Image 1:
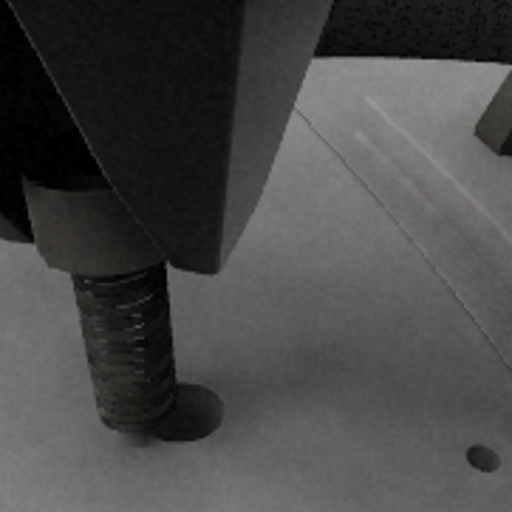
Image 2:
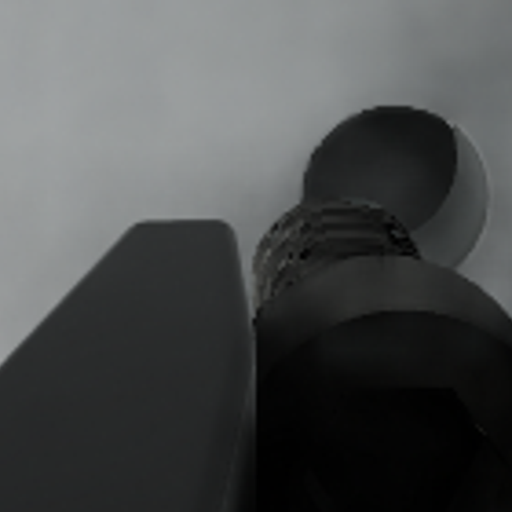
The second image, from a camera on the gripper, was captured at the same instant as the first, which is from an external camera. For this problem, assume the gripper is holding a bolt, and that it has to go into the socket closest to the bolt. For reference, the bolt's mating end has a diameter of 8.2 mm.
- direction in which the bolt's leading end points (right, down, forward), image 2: [0.00, -0.03, 1.00]
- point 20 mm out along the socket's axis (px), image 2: (454, 300)
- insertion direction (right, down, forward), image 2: [0.00, -0.01, 1.00]
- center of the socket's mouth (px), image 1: (181, 411)
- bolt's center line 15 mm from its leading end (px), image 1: (120, 285)
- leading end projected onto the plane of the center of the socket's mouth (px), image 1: (139, 422)
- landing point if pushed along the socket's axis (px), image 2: (329, 264)
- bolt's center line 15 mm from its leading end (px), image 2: (367, 370)
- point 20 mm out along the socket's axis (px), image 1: (171, 249)
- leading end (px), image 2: (335, 277)

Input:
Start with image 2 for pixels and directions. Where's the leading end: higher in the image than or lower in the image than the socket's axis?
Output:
lower
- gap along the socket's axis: 2.6 mm
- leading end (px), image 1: (137, 404)
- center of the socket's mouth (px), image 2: (395, 197)

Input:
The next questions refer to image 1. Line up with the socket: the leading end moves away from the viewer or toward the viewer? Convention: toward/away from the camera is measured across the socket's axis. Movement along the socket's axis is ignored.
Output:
away

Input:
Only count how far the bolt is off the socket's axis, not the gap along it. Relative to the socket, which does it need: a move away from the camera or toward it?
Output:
away
